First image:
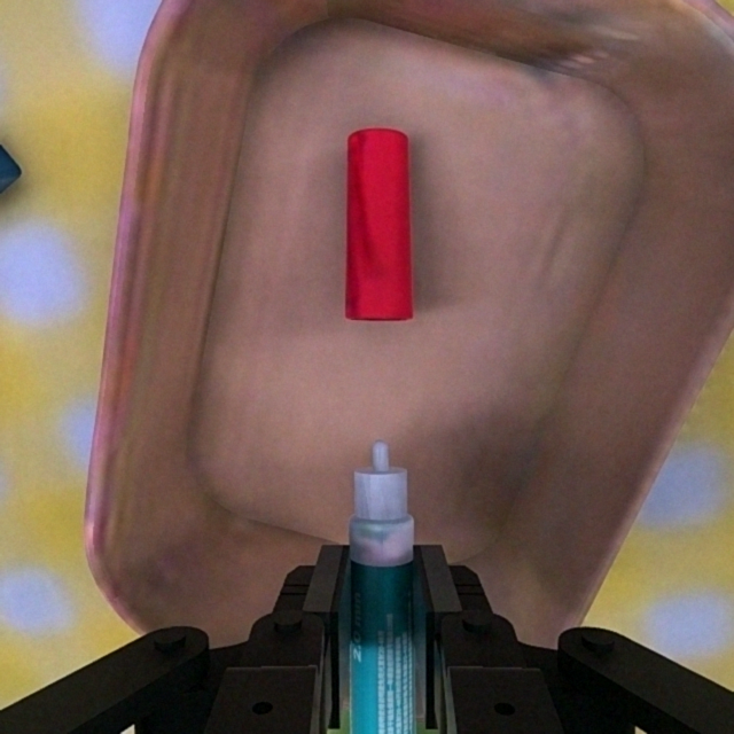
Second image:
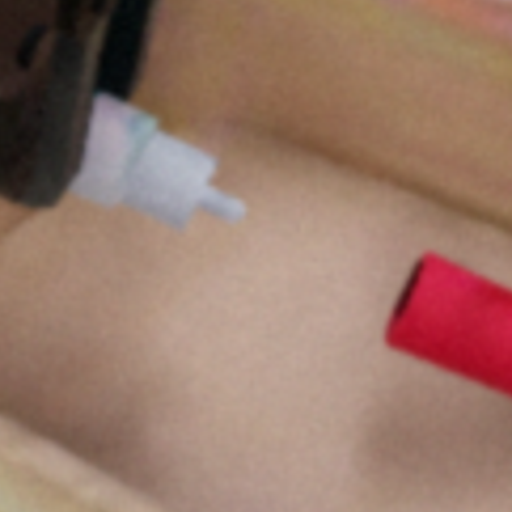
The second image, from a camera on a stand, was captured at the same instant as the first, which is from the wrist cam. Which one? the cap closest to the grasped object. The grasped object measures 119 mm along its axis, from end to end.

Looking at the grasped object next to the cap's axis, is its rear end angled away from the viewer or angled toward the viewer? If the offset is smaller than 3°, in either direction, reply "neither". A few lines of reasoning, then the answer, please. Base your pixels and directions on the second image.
If it were straight, the grasped object would be seen about 91° from end-on
It's seen about 90° from end-on
Its rear end leans 91 - 90 = 1° toward the viewer, so its leading end points away from the viewer
=> neither
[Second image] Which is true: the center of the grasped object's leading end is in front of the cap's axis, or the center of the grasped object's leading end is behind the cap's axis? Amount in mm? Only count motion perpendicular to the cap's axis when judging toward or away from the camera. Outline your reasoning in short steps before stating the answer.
The second image: leading end at (244, 216), cap at (405, 297)
The first image: leading end at (380, 439), cap at (379, 319)
Let g be the gap along the axis, d the offset away from the second image's camera, and s the offset downward in the second image
s ≈ -1.0 mm
In the second image it looks 27.8 mm out along the axis: 0.99 g + 0.13 d = 27.8
In the first image it looks 0.1 mm across the axis (right is positive): -0.65 d + 0.76 s = 0.1
Solving: g = 28.3 mm, d = -1.3 mm
=> in front, 1.3 mm
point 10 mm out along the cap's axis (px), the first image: (379, 361)
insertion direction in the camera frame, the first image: [0.00, -1.00, -0.03]
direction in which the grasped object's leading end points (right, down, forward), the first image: [-0.01, -1.00, 0.01]
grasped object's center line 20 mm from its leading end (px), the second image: (124, 159)
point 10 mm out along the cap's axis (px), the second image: (348, 270)
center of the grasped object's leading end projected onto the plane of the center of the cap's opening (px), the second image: (409, 291)
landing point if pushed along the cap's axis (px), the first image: (379, 318)
